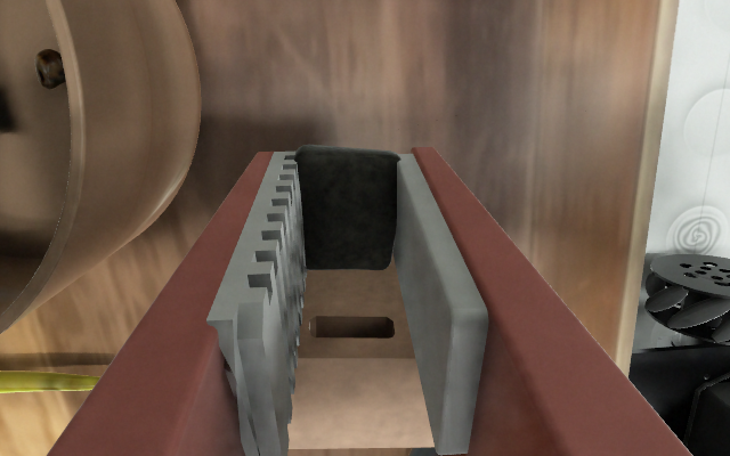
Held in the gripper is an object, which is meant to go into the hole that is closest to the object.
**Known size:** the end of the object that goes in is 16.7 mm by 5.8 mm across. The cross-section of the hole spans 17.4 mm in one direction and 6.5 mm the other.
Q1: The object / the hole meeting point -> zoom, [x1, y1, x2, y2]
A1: [120, 116, 460, 456]
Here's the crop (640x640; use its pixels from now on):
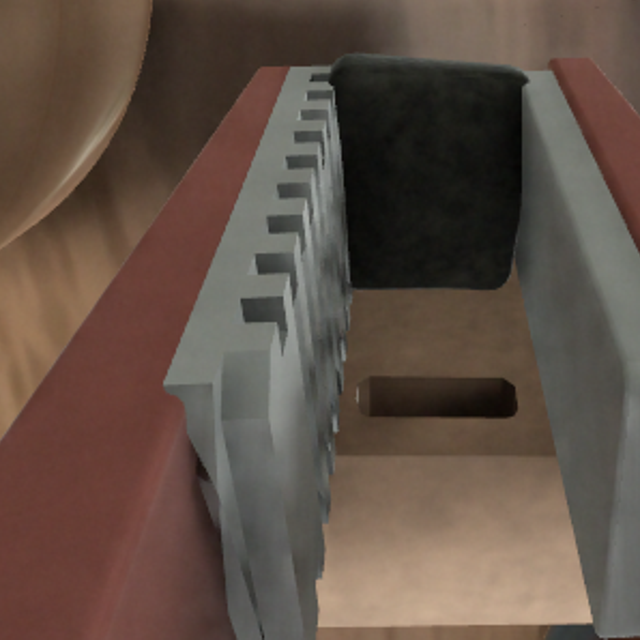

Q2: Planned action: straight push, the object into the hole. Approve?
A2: Not yet. Shift the object 1.8 mm right and 4.2 mm to the far side. Then slide it straight in.
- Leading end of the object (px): (424, 285)
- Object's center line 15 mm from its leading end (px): (432, 135)
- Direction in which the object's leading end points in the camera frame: [-0.07, 0.89, 0.46]

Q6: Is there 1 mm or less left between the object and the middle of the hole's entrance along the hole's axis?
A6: No
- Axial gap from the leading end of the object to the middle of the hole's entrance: 17.2 mm
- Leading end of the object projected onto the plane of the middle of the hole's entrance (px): (418, 423)
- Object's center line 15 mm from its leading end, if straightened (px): (430, 137)
